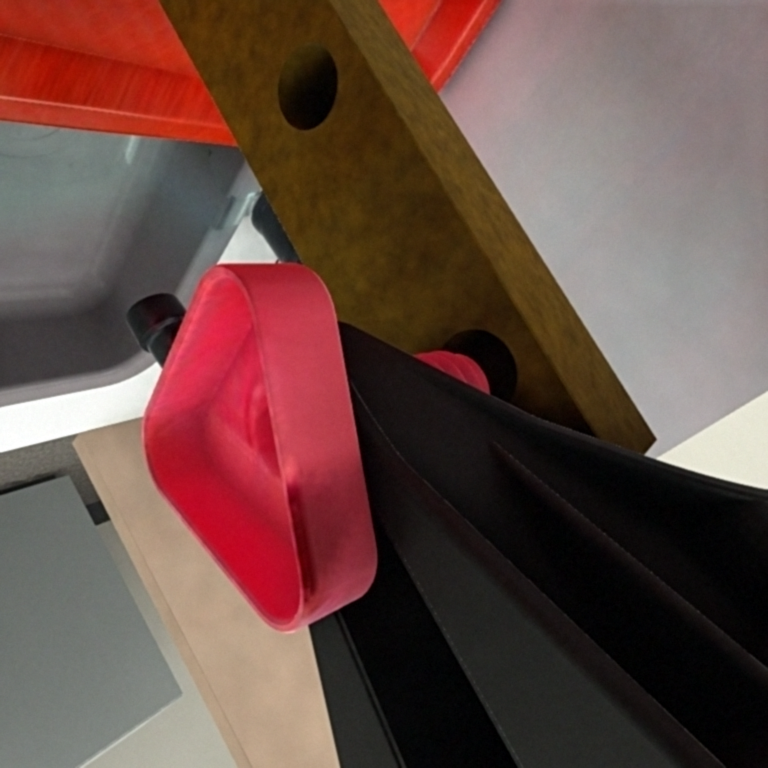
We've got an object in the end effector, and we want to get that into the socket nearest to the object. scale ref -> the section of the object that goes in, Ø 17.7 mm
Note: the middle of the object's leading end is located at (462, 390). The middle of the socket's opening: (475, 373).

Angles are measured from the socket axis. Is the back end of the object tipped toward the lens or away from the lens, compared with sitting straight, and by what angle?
Away from the lens, 10°
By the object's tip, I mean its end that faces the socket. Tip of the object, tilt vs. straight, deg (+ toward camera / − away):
10°
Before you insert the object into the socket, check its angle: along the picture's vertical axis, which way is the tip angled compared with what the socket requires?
Down
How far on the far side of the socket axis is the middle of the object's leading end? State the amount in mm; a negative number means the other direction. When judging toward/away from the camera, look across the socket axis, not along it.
2.3
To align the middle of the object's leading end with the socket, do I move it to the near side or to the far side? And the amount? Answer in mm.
2.3 mm to the near side
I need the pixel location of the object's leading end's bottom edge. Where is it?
(473, 426)
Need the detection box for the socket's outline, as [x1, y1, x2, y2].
[436, 329, 516, 417]
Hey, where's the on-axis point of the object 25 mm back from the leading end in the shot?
(373, 412)
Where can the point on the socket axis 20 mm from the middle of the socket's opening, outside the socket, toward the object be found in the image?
(424, 390)
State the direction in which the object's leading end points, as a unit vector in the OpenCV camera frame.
[0.72, -0.15, 0.68]
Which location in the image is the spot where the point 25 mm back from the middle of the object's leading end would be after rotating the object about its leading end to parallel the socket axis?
(393, 416)
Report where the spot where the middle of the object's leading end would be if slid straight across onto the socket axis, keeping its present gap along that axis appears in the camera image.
(467, 376)
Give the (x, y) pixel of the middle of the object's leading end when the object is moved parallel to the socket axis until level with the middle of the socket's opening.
(469, 388)
